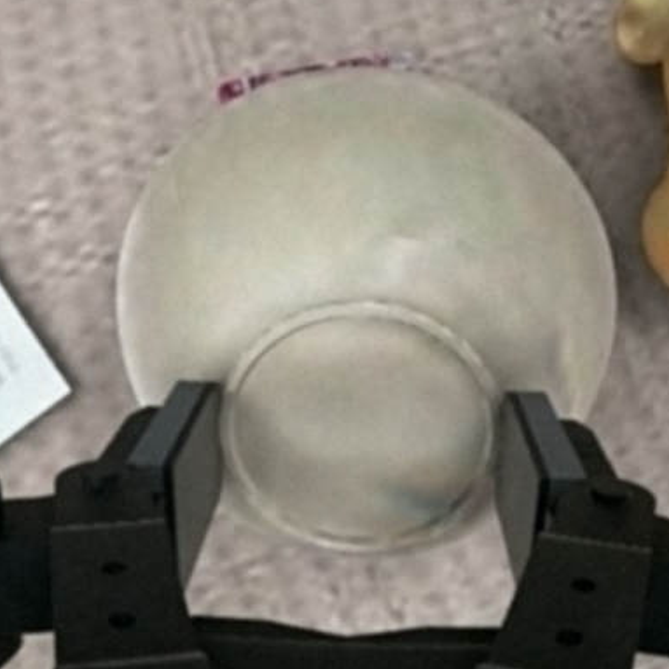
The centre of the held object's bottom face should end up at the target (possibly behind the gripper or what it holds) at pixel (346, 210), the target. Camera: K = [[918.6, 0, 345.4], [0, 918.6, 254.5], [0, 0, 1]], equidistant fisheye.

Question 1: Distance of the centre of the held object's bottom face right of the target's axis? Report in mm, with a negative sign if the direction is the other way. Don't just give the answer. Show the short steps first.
Bottom at (365, 315), target at (346, 210)
Gap along the axis ≈ 42.5 mm
Pushed straight on, it lands at (344, 327)
Its miss has a component of 2.4 px left
Scale that way ≈ 3.57 px/mm
Offset = 2.4 / 3.57 = 0.7 mm
So: -0.7
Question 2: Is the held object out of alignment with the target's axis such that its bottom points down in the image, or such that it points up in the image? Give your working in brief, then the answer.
Bottom at (365, 315)
50 mm back along its center line: (361, 412)
If it were straight, that would be at (404, 294)
The difference has a component of 117.2 px down in the image
At about 5.61 px/mm, that's 117.2 / 5.61 = 20.9 mm
Its upper end leans asin(20.9 / 50) = 25° that way, so its bottom points up in the image
So: Up
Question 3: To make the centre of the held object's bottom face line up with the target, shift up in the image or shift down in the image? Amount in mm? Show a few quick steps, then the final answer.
Bottom at (365, 315), target at (346, 210)
Gap along the axis ≈ 42.5 mm
Pushed straight on, it lands at (344, 327)
Its miss has a component of 117.3 px down in the image
Scale that way ≈ 3.57 px/mm
Offset = 117.3 / 3.57 = 32.9 mm
So: Up, 32.9 mm
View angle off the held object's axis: 20°
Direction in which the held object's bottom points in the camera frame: [0.04, -0.29, 0.96]
